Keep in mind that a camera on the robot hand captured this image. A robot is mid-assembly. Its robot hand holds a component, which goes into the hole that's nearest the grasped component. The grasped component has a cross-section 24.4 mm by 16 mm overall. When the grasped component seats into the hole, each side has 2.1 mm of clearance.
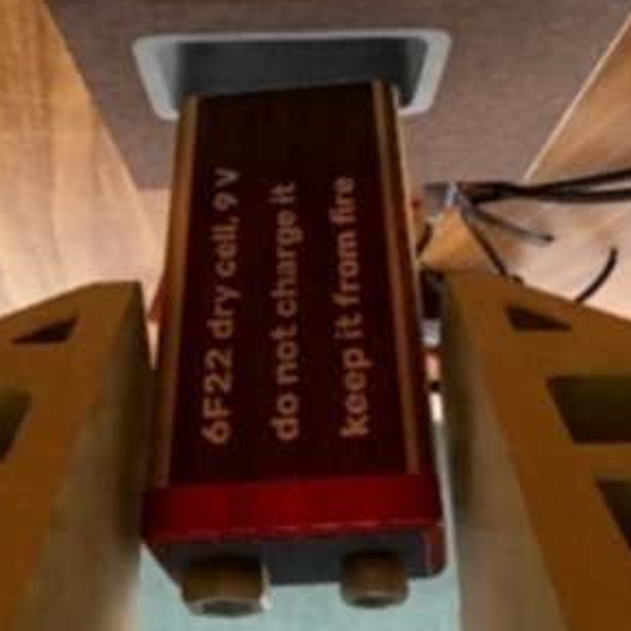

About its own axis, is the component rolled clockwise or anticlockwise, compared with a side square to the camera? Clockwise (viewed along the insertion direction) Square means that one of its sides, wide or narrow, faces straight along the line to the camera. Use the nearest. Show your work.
Across its leading end, its midline runs from x=189, y=136 to x=399, y=117
Square to the camera, that would run from x=187, y=128 to x=399, y=125
So it's rolled about 7° anticlockwise
Answer: anticlockwise
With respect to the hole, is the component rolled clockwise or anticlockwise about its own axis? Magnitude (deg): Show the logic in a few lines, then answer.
Across its leading end, its midline runs from x=189, y=136 to x=399, y=117
Matched to the hole, that would run from x=187, y=128 to x=399, y=125
So it's rolled about 7° anticlockwise
Answer: anticlockwise, 7°
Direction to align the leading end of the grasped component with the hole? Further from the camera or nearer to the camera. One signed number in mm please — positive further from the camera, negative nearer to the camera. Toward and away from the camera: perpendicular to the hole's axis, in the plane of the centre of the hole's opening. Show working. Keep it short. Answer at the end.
Leading end at x=293, y=127, hole at x=292, y=79
Gap along the axis ≈ 3.3 mm
Pushed straight in, it lands at x=292, y=100
Its miss has a component of 21.5 px further from the camera
Scale that way ≈ 3.49 px/mm
Offset = 21.5 / 3.49 = 6.2 mm
Answer: -6.2
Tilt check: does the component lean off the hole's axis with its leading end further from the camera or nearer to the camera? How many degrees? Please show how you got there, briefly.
If it were straight, the component would be seen about 69° from end-on
It's seen about 52° from end-on
Its tail end leans 69 - 52 = 17° nearer to the camera, so its leading end points further from the camera
Answer: further, 17°
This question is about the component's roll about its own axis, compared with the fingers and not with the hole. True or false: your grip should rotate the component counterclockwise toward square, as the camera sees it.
False
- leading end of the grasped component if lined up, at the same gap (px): x=293, y=106
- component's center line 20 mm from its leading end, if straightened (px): x=298, y=304
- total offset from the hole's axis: 6.1 mm
